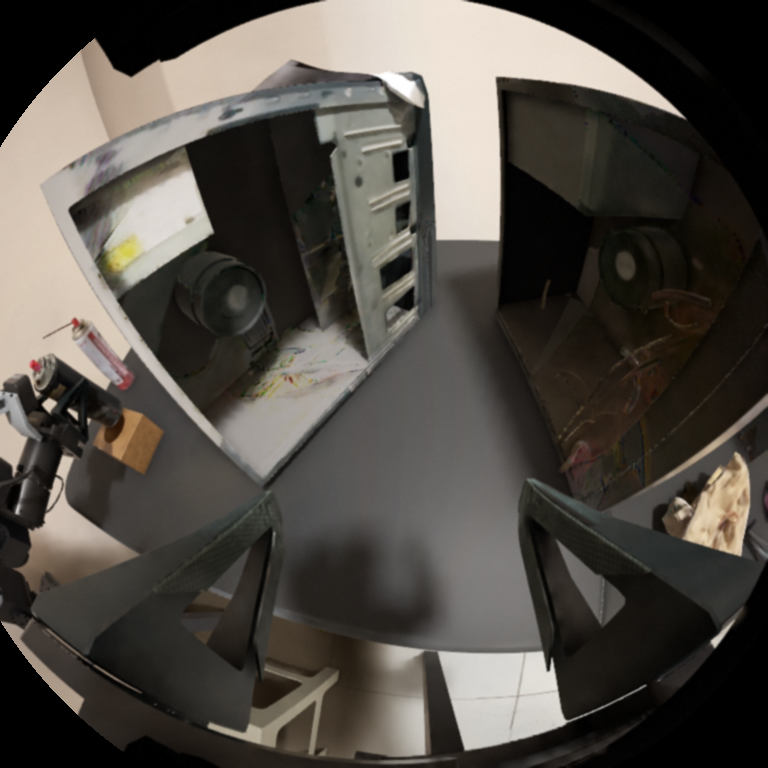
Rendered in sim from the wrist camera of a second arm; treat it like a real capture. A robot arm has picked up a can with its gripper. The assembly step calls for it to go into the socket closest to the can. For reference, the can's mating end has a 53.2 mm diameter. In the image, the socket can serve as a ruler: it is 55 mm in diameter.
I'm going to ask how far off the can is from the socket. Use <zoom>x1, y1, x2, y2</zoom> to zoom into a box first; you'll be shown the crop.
<zoom>0, 300, 180, 480</zoom>
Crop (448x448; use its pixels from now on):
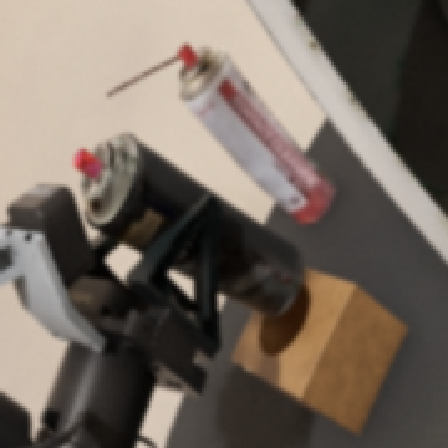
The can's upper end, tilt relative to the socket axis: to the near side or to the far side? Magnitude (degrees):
17° to the near side
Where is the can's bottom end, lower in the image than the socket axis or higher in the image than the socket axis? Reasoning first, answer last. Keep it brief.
Lower end at (276,278), socket at (283,318)
Gap along the axis ≈ 10.2 mm
Pushed straight in, it lands at (286,286)
Its miss has a component of 26.7 px toward the top of the picture
Scale that way ≈ 1.45 px/mm
Offset = 26.7 / 1.45 = 18.4 mm
So: higher
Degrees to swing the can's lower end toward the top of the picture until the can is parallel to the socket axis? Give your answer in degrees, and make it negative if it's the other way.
-9
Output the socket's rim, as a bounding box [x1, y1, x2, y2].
[259, 282, 310, 356]
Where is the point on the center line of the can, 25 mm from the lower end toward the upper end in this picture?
(254,266)
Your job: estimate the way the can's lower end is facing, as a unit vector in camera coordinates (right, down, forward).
[-0.13, 0.37, 0.92]
